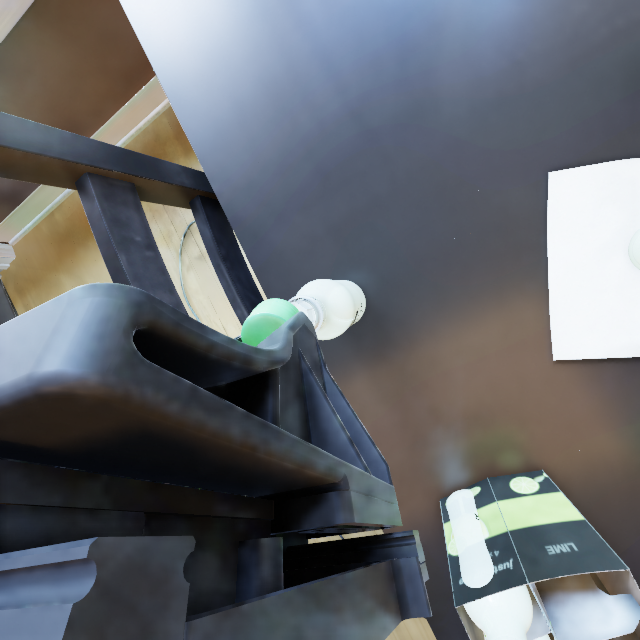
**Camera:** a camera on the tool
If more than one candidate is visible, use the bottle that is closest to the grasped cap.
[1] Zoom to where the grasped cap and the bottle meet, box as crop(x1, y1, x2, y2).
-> crop(230, 240, 350, 360)
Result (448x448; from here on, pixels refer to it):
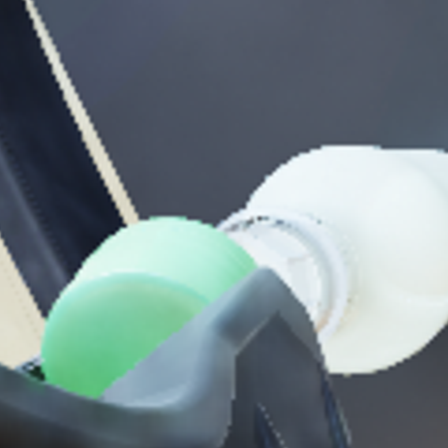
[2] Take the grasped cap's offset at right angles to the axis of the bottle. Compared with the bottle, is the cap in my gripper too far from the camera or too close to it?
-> It's too close to the camera.
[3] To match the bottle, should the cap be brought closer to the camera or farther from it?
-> Farther
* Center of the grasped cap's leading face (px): (178, 311)
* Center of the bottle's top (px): (233, 296)
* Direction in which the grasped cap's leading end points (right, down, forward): [0.13, -0.40, 0.91]
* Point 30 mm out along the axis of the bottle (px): (148, 324)
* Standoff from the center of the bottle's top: 25 mm
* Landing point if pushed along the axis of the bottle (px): (245, 290)
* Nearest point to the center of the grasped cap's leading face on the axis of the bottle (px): (164, 319)
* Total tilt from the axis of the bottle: 18°
